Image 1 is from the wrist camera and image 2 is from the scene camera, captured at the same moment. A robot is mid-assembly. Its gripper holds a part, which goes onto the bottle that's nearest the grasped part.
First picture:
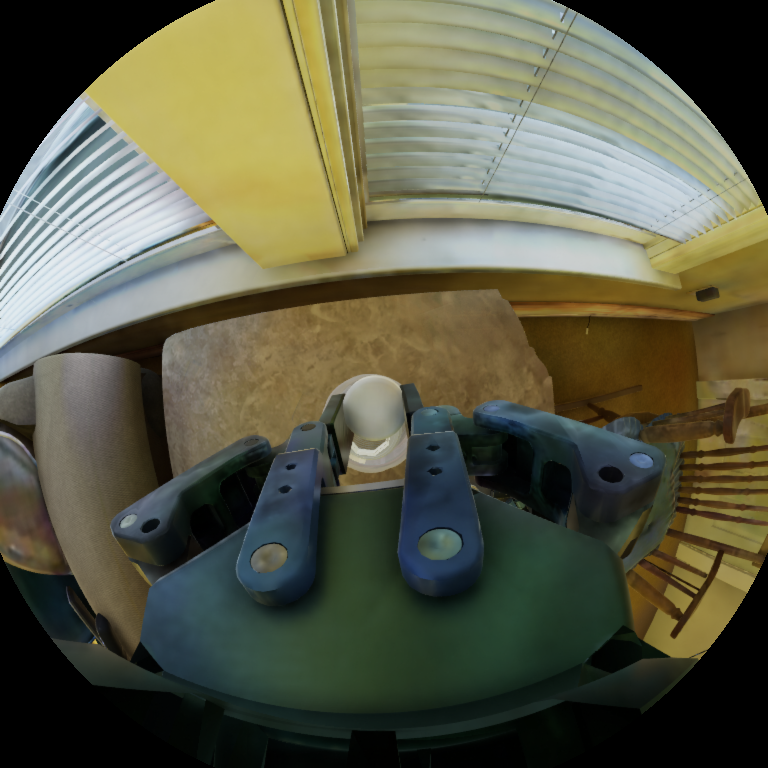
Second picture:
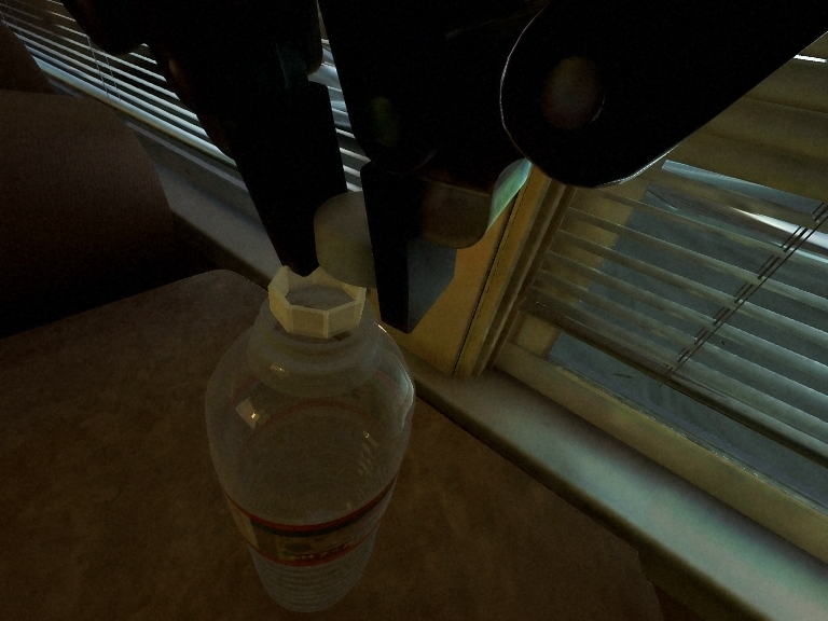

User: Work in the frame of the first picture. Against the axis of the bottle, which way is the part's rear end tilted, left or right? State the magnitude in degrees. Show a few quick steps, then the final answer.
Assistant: Leading end at (375, 406)
10 mm back along its center line: (374, 410)
If it were straight, that would be at (375, 407)
The difference has a component of 0.5 px left
At about 2.38 px/mm, that's 0.5 / 2.38 = 0.2 mm
Its rear end leans asin(0.2 / 10) = 1° that way, so its leading end points right
=> 1° left
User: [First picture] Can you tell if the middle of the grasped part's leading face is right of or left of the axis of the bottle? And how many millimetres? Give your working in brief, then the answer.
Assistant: Leading end at (375, 406), bottle at (367, 433)
Gap along the axis ≈ 6.1 mm
Pushed straight on, it lands at (375, 405)
Its miss has a component of 7.8 px right
Scale that way ≈ 2.09 px/mm
Offset = 7.8 / 2.09 = 3.7 mm
=> 3.7 mm right
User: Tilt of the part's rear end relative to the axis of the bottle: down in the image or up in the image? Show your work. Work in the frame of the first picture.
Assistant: Leading end at (375, 406)
10 mm back along its center line: (374, 410)
If it were straight, that would be at (375, 407)
The difference has a component of 2.7 px down in the image
At about 2.37 px/mm, that's 2.7 / 2.37 = 1.1 mm
Its rear end leans asin(1.1 / 10) = 6° that way, so its leading end points up in the image
=> Down
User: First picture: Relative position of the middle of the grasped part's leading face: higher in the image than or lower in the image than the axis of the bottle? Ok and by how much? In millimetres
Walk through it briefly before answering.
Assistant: Leading end at (375, 406), bottle at (367, 433)
Gap along the axis ≈ 6.1 mm
Pushed straight on, it lands at (375, 405)
Its miss has a component of 28.4 px up in the image
Scale that way ≈ 2.08 px/mm
Offset = 28.4 / 2.08 = 13.7 mm
=> 13.7 mm higher
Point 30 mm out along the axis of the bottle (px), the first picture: (364, 445)
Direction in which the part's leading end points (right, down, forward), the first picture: [0.00, -0.09, 1.00]
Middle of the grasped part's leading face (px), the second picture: (374, 253)
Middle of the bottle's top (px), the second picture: (319, 283)
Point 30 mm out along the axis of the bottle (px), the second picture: (321, 150)
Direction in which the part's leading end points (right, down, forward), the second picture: [-0.09, 0.73, 0.68]
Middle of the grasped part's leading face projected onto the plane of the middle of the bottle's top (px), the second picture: (372, 273)
